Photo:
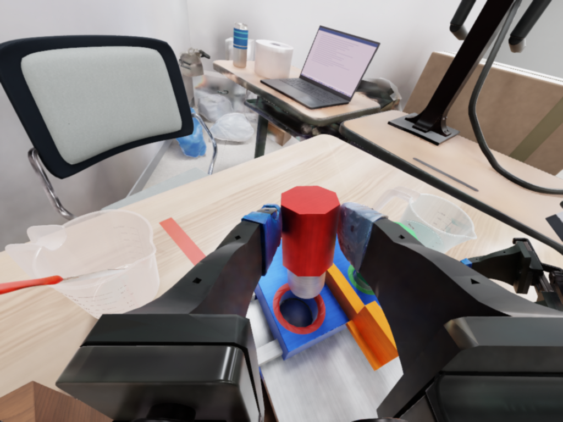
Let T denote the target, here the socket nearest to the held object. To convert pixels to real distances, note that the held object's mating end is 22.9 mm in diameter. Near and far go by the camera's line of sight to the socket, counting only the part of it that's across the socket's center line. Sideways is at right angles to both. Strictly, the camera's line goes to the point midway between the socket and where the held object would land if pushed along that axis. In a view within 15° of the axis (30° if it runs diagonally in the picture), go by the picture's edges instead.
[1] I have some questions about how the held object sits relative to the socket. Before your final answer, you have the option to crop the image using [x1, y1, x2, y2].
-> [230, 202, 450, 422]
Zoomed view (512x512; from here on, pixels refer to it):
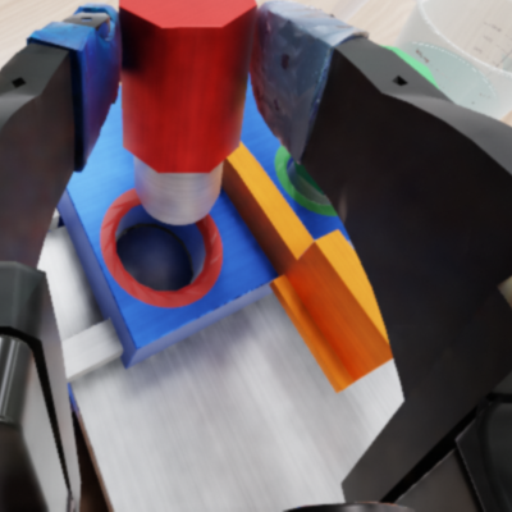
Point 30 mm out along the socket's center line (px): [189, 181]
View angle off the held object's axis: 40°
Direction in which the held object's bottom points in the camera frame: [0.03, 0.84, 0.53]
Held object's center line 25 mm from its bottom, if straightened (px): [200, 141]
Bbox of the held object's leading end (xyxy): [138, 164, 215, 226]
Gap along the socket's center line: 5 mm
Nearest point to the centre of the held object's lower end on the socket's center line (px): [166, 231]
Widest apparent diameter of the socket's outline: 102 px
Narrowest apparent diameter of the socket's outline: 89 px
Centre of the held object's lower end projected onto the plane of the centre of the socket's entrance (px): [172, 203]
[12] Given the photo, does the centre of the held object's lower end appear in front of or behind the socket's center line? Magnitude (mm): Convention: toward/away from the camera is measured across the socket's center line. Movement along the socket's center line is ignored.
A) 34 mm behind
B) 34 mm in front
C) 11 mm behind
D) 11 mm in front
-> C
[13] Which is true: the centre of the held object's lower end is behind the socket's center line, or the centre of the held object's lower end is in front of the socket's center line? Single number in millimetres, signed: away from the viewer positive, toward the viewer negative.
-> 11
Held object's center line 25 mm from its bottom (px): [179, 126]
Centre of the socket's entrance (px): [162, 241]
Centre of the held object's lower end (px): [176, 193]
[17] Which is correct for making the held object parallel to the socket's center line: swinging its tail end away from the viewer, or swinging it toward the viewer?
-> Toward
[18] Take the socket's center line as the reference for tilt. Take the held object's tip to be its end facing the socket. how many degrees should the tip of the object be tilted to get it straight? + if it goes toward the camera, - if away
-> -5°
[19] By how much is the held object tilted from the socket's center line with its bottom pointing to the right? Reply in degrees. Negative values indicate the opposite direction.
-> 14
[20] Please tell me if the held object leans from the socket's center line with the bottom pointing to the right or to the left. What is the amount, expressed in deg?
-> Right, 14°
